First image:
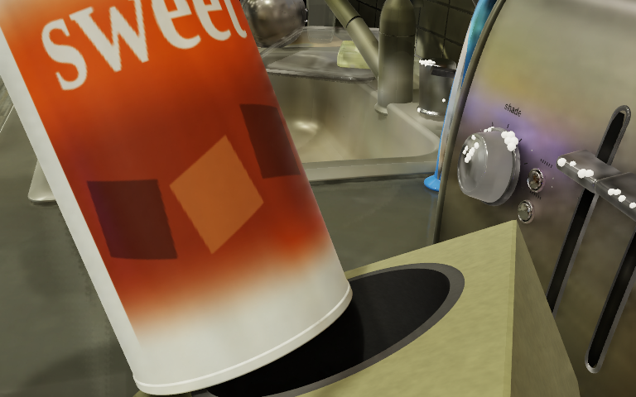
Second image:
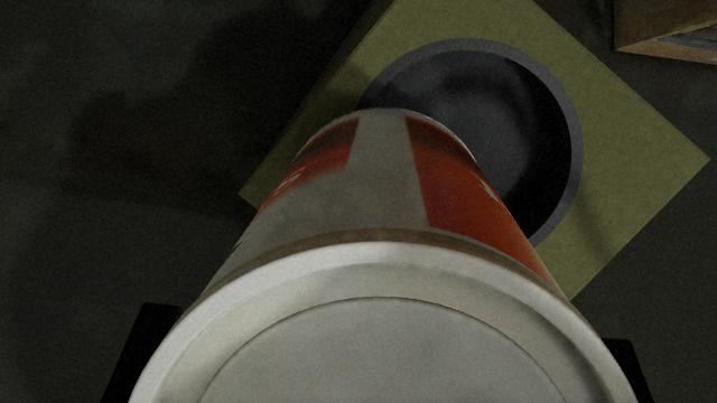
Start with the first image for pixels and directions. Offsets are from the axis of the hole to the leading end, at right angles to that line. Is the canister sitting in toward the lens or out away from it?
out
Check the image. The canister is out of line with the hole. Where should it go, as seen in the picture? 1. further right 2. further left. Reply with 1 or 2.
1
